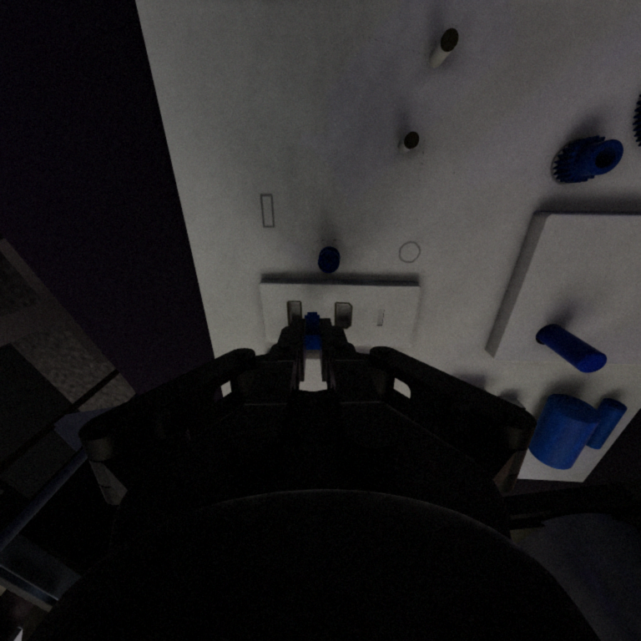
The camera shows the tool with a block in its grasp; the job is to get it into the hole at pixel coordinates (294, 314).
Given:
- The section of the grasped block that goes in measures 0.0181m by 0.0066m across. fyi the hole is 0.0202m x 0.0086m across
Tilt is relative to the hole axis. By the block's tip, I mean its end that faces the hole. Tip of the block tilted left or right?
Left
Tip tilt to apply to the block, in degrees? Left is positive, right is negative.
-4°
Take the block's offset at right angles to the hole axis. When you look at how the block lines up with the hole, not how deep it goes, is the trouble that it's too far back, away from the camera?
No
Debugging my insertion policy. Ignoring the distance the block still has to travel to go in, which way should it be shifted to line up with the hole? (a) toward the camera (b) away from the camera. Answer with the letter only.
b
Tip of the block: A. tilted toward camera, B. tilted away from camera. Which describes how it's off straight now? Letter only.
B
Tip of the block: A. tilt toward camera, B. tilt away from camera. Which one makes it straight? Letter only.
A
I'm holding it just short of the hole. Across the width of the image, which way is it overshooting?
To the right.
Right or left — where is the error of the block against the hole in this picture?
Right
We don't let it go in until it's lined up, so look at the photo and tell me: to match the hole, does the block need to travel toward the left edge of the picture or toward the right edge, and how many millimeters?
Toward the left edge, 14.3 mm
